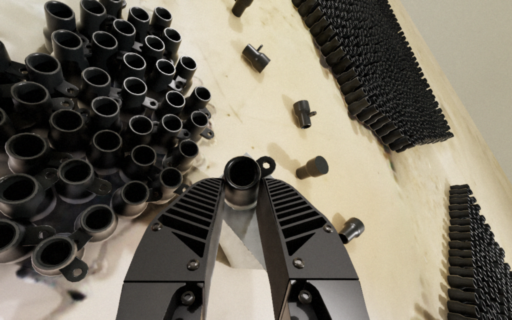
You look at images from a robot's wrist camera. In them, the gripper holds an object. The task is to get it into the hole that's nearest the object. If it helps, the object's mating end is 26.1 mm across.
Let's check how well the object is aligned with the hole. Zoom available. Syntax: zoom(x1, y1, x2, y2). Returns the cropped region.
zoom(180, 140, 290, 250)
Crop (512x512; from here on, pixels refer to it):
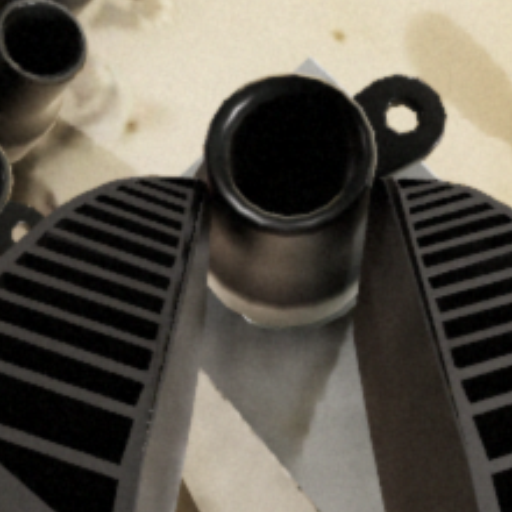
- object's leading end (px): (286, 233)
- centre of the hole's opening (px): (294, 236)
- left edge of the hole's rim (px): (203, 240)
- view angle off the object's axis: 12°
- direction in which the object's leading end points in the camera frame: [-0.07, 0.34, 0.94]
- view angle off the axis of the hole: 20°
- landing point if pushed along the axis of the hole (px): (292, 240)
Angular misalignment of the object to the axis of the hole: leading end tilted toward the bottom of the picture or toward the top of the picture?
up
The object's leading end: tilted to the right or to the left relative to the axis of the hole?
left
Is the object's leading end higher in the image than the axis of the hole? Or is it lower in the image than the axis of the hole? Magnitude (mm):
0.6 mm lower
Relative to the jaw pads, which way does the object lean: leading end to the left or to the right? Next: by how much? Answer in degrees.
2° right
